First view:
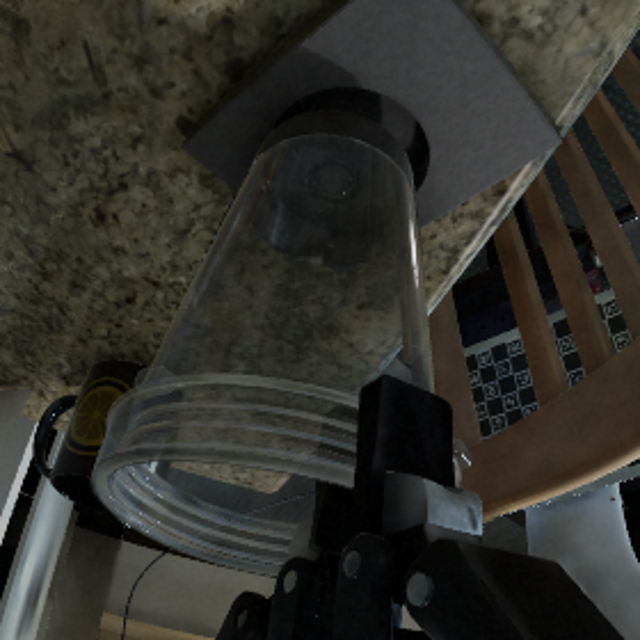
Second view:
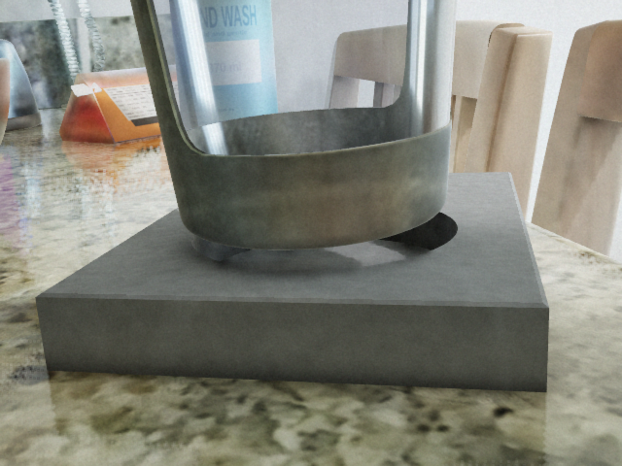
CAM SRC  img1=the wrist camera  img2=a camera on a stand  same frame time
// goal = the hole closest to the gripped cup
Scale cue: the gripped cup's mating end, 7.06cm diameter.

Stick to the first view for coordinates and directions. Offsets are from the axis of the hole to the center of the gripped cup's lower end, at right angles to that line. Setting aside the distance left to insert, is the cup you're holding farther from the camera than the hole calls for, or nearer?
Farther
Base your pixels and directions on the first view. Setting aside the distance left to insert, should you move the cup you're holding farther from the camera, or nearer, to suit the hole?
Nearer
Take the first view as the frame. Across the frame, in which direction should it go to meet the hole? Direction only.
right
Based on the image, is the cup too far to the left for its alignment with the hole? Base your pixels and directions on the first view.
Yes
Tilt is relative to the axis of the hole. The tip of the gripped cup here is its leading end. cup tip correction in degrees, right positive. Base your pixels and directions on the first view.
-2
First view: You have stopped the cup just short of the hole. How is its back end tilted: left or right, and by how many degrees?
Left, 2°
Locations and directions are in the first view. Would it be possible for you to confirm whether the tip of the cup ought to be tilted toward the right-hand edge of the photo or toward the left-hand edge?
It ought to be tilted toward the left-hand edge.
